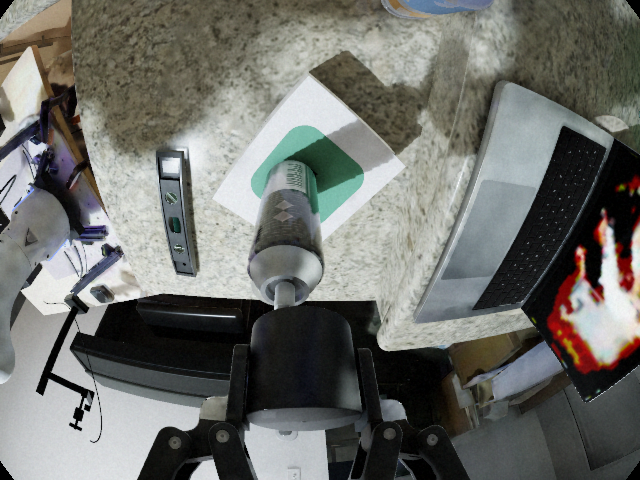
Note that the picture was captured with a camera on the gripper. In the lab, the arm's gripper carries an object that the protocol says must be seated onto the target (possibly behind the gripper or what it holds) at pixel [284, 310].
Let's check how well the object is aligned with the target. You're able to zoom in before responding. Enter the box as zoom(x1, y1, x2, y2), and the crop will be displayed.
zoom(210, 300, 350, 440)
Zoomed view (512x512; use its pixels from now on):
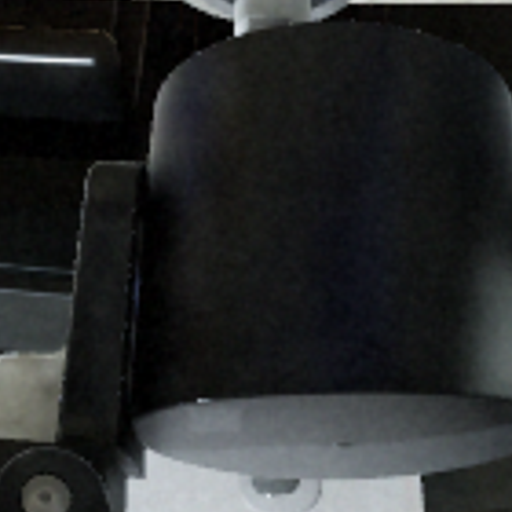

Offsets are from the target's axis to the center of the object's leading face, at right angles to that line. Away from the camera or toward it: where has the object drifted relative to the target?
Toward it

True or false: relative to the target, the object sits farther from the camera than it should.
False
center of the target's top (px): (272, 40)
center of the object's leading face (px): (334, 126)
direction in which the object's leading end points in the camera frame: [-0.06, -0.63, 0.78]
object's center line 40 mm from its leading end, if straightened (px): (343, 394)
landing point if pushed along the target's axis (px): (332, 32)
